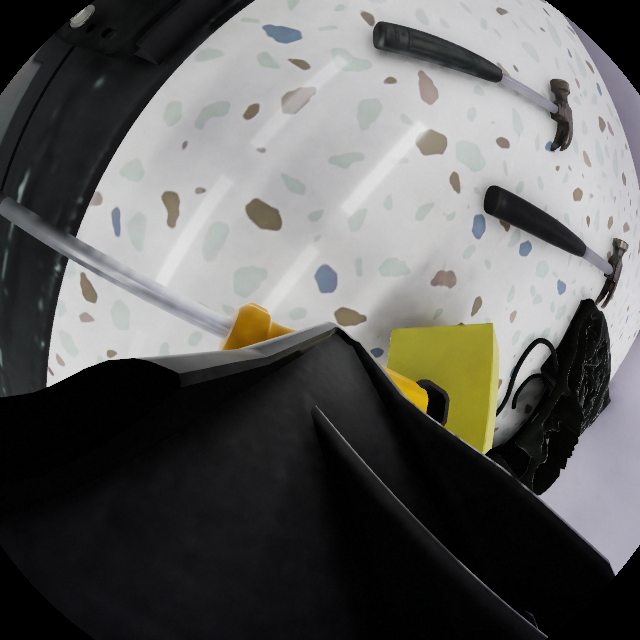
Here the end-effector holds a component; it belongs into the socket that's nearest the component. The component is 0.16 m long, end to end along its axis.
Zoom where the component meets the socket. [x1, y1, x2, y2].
[360, 350, 490, 480]
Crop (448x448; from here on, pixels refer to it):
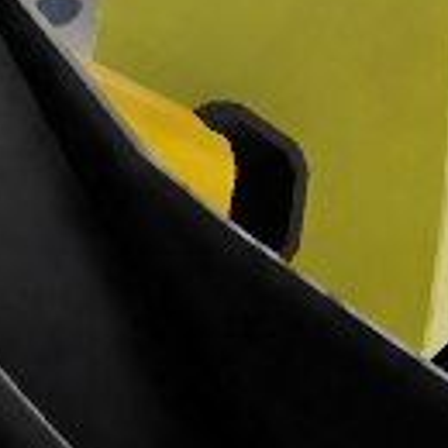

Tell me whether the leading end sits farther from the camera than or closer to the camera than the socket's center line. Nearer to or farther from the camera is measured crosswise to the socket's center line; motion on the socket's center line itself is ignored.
Closer

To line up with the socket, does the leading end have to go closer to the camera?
No

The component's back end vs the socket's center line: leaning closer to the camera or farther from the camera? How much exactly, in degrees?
18 degrees farther

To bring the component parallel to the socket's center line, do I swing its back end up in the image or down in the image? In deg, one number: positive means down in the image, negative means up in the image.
4
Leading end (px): (174, 195)
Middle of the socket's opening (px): (211, 202)
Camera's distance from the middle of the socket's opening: 11.8 cm
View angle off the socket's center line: 19 degrees
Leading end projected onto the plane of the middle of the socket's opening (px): (225, 208)
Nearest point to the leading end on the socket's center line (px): (158, 188)
